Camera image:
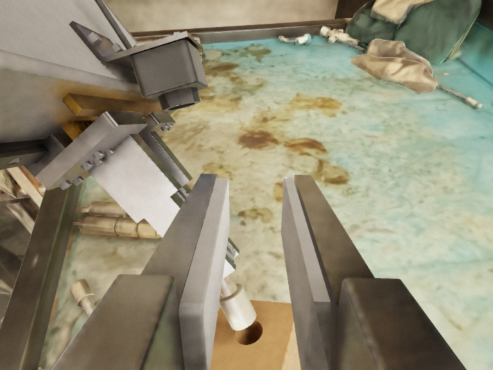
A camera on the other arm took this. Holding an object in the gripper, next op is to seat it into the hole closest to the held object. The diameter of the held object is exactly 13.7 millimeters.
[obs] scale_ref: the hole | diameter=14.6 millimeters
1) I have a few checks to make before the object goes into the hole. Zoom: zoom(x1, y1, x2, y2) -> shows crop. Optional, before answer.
zoom(180, 220, 310, 350)
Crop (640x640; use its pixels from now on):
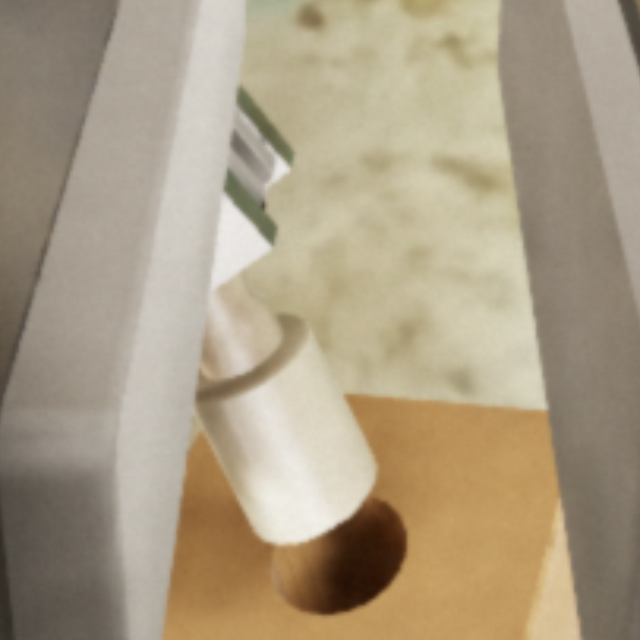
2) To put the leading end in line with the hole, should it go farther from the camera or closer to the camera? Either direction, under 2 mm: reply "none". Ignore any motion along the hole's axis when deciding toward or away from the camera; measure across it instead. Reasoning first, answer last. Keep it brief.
Leading end at x=316, y=496, hole at x=338, y=551
Gap along the axis ≈ 8.6 mm
Pushed straight in, it lands at x=337, y=556
Its miss has a component of 3.5 px closer to the camera
Scale that way ≈ 7.79 px/mm
Offset = 3.5 / 7.79 = 0.4 mm
So: none
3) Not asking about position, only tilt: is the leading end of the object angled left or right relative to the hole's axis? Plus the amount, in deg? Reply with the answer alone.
right, 7 deg
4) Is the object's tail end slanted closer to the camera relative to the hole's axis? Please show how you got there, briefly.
If it were straight, the object would be seen about 45° from end-on
It's seen about 60° from end-on
Its tail end leans 60 - 45 = 15° farther from the camera, so its leading end points closer to the camera
So: no
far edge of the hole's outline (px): x=320, y=500
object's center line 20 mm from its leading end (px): x=232, y=329
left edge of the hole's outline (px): x=272, y=580
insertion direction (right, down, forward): [0.25, 0.89, 0.39]
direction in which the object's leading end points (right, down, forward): [0.41, 0.90, 0.16]
